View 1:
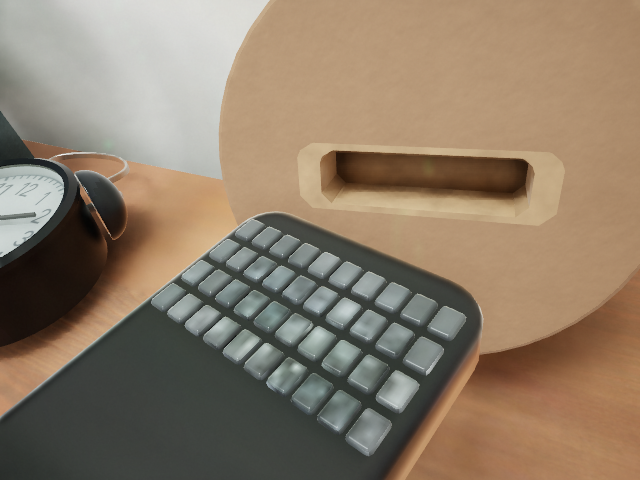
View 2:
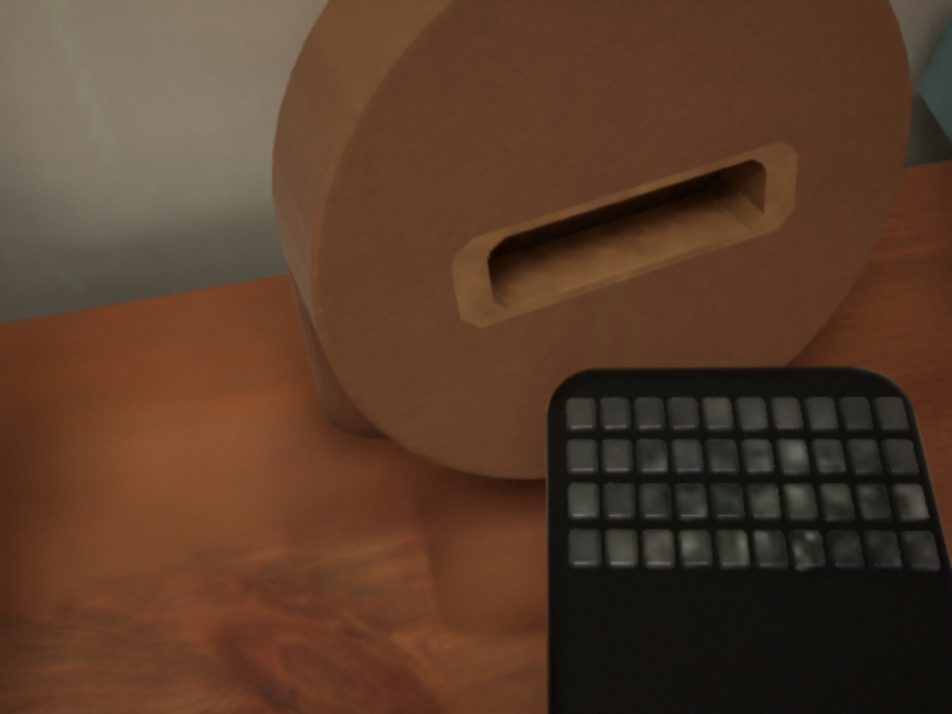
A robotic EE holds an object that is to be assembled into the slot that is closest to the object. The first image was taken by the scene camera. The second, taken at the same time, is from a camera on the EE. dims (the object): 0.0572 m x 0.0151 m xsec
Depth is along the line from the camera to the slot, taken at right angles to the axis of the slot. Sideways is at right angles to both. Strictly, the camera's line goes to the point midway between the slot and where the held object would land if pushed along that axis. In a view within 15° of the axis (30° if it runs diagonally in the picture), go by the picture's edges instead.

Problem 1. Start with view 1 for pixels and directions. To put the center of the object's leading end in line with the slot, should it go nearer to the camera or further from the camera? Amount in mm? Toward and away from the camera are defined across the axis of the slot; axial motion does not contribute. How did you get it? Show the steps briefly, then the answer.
View 1: leading end at (367,261), slot at (419,182)
View 2: leading end at (720,382), slot at (631,234)
Let g be the gap along the axis, d the offset away from view 1's camera, and s the offset to the right in view 1
s ≈ -5.0 mm
In view 1 it looks 18.9 mm out along the axis: 0.38 g + 0.92 d + 0.04 s = 18.9
In view 2 it looks 27.8 mm out along the axis: 0.67 g + 0.49 d + 0.56 s = 27.8
Solving: g = 43.7 mm, d = 2.7 mm
So: nearer, 2.7 mm

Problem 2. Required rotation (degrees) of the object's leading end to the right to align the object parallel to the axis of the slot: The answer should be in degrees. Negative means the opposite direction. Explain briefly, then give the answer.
Leading end at (367,261)
50 mm back along its center line: (186,453)
If it were straight, that would be at (283,461)
The difference has a component of 106.9 px to the left
At about 7.0 px/mm, that's 106.9 / 7.0 = 15.3 mm
Its tail end leans asin(15.3 / 50) = 18° that way, so its leading end points to the right
So: -18

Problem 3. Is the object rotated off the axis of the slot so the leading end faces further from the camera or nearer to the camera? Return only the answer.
nearer

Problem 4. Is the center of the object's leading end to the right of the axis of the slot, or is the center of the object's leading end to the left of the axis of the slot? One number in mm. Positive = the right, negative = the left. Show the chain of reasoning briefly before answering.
Leading end at (367,261), slot at (419,182)
Gap along the axis ≈ 43.8 mm
Pushed straight in, it lands at (400,185)
Its miss has a component of 17.6 px to the left
Scale that way ≈ 3.54 px/mm
Offset = 17.6 / 3.54 = 5.0 mm
So: -5.0

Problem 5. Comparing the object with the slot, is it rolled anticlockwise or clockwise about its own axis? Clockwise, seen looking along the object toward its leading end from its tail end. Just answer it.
clockwise

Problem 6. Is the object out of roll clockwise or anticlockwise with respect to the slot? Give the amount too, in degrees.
clockwise, 2°
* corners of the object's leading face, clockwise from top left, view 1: (278,204), (480,287), (475,330), (288,243)
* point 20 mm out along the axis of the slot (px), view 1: (410,212)
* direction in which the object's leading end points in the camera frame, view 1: [0.62, -0.58, 0.52]
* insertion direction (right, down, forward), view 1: [0.29, -0.46, 0.84]
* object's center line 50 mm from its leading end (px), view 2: (754,684)
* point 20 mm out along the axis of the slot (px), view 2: (680,289)
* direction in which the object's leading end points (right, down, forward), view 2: [0.03, -0.82, 0.58]
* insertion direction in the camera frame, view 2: [-0.34, -0.58, 0.74]
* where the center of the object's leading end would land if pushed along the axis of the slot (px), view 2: (605,247)
